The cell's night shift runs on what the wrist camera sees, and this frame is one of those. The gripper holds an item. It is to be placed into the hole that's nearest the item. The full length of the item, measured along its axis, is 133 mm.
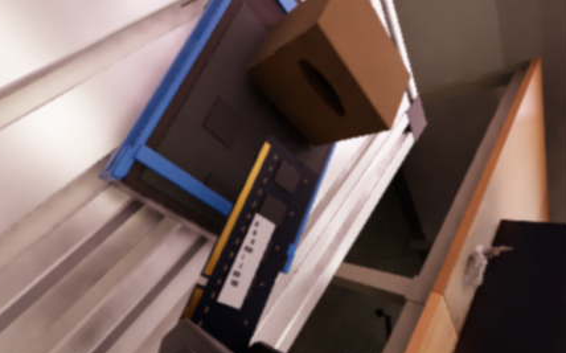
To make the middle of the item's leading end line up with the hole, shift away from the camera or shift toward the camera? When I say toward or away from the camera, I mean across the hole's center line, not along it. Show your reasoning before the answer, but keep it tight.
Leading end at (294, 156), hole at (323, 89)
Gap along the axis ≈ 42.2 mm
Pushed straight in, it lands at (331, 78)
Its miss has a component of 13.8 px toward the camera
Scale that way ≈ 1.74 px/mm
Offset = 13.8 / 1.74 = 7.9 mm
Final answer: Away

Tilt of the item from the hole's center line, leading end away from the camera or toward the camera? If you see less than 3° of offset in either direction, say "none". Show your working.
If it were straight, the item would be seen about 60° from end-on
It's seen about 65° from end-on
Its tail end leans 65 - 60 = 5° away from the camera, so its leading end points toward the camera
Final answer: Toward

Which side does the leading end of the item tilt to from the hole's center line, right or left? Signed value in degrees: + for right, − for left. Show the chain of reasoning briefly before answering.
Leading end at (294, 156)
50 mm back along its center line: (241, 275)
If it were straight, that would be at (237, 273)
The difference has a component of 4.4 px right
At about 2.87 px/mm, that's 4.4 / 2.87 = 1.5 mm
Its tail end leans asin(1.5 / 50) = 2° that way, so its leading end points left
Final answer: -2

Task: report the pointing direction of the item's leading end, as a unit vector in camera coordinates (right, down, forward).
[0.40, -0.89, 0.21]

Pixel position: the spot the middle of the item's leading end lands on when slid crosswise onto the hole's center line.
(288, 164)
